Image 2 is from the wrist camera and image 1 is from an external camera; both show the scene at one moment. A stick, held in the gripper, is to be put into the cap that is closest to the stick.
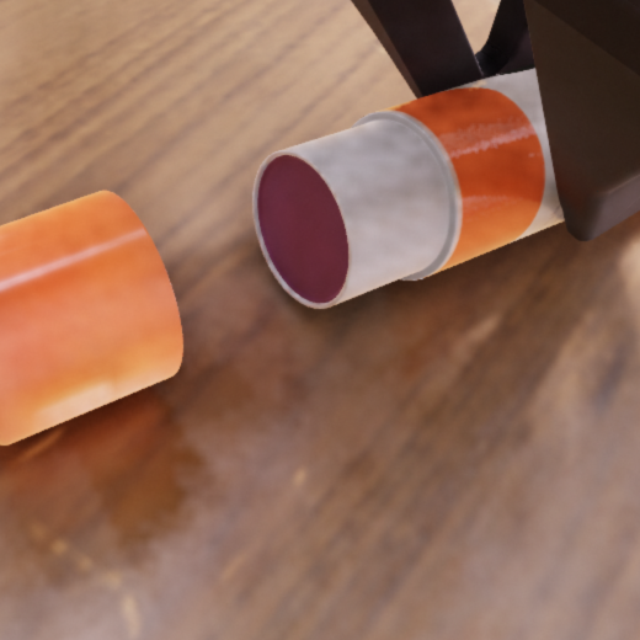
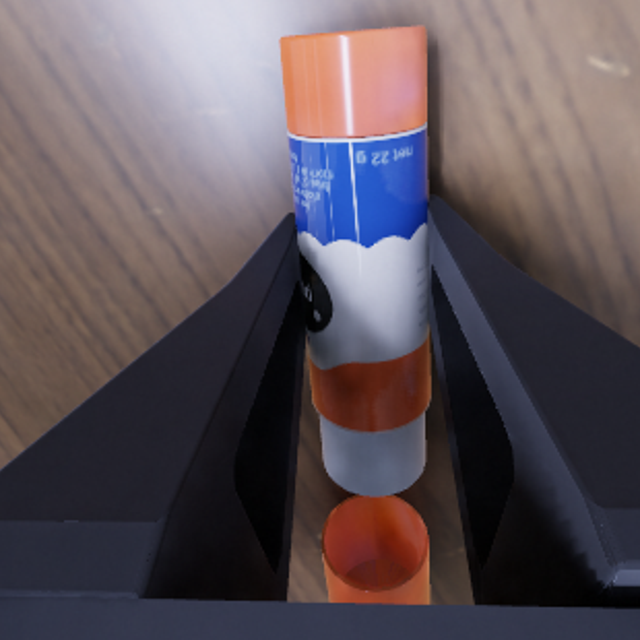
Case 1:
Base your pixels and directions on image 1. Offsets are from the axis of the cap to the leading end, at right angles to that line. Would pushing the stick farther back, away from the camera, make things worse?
No

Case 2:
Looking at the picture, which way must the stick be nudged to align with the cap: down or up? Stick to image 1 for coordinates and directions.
Up

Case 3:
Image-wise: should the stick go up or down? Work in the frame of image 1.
Up
